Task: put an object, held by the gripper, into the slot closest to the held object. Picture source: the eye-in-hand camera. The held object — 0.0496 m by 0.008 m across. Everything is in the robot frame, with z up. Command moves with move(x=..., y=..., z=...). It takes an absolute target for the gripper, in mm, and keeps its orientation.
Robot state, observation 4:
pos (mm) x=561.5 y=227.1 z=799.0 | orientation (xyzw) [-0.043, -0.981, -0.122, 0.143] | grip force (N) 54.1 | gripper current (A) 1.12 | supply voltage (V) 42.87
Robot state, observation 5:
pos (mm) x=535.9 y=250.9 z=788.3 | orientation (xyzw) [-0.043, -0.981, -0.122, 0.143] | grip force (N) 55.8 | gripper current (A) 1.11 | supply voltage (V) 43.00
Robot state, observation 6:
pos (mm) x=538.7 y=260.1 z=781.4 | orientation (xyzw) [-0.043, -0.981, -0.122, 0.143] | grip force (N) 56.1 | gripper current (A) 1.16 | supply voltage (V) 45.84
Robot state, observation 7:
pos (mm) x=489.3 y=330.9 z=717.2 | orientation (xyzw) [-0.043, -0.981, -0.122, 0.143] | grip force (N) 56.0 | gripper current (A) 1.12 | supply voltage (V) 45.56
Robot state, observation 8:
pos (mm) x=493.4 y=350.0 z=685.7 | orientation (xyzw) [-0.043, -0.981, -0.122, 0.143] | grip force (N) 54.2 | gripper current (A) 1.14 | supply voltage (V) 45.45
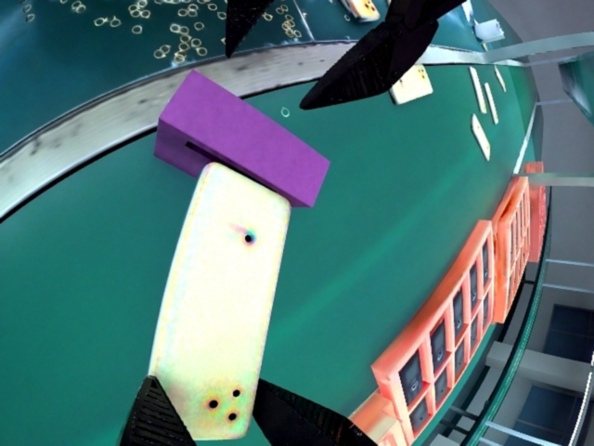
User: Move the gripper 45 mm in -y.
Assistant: move(x=493.4, y=305.0, z=685.7)

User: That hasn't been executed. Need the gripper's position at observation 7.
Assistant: x=489.3 y=330.9 z=717.2

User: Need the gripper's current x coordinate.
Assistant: 493.4 mm
